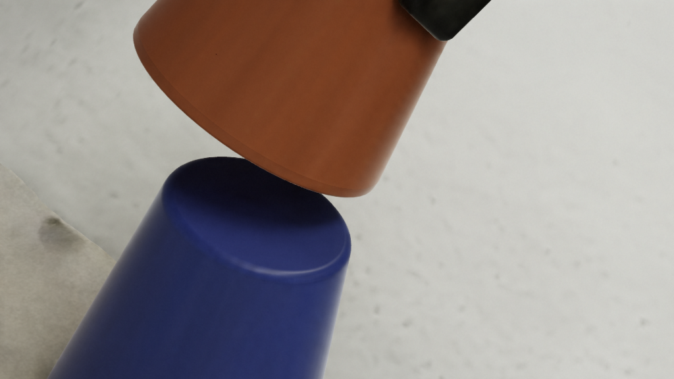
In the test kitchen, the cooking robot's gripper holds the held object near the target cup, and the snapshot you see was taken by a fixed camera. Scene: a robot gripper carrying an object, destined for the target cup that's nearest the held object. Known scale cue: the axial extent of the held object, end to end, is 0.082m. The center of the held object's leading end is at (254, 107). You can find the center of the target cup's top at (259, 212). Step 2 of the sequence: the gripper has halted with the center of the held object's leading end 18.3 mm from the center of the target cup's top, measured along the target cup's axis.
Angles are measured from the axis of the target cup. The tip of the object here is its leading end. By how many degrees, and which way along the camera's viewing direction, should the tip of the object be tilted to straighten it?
11° away from the camera
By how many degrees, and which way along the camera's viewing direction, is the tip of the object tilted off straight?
11° toward the camera
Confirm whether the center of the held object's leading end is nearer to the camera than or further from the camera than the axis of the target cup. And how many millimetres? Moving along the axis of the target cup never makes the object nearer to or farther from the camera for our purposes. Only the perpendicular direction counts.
Further, 20.0 mm
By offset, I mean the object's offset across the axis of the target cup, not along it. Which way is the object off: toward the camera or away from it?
Away from the camera, 20.0 mm.
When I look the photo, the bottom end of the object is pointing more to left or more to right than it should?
left
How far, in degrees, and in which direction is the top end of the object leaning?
13° to the right
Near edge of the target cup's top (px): (240, 264)
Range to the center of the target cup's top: 67.7 cm
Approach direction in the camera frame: [-0.32, 0.79, 0.52]
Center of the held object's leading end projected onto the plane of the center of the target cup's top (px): (234, 160)
